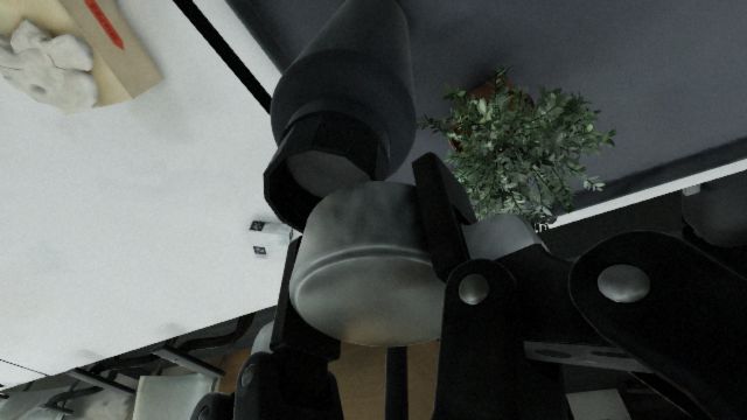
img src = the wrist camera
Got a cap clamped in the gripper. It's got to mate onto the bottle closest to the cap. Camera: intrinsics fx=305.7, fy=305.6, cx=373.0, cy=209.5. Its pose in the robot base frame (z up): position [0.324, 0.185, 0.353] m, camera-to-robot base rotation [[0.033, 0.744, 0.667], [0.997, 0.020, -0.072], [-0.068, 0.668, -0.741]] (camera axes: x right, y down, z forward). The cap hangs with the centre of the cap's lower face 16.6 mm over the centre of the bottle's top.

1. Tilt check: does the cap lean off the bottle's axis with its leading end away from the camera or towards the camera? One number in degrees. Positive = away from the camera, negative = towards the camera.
-1

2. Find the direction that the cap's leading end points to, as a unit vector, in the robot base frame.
[-0.01, -0.02, -1.00]

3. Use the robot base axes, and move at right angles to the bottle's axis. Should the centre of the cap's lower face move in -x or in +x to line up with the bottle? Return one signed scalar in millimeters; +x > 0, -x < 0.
-3.9

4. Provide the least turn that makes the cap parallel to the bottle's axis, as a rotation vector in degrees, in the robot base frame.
[1, -1, 0]

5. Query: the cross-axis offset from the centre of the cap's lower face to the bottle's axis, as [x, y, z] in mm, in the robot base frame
[-3.9, -22.2, 0.0]
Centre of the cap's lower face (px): (382, 241)
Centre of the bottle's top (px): (323, 198)
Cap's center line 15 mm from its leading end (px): (381, 281)
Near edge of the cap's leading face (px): (400, 181)
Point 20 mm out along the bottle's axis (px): (311, 239)
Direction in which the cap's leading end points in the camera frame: [0.05, -0.68, 0.73]
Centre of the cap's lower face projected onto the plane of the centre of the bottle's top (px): (384, 207)
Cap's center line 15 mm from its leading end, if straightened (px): (380, 280)
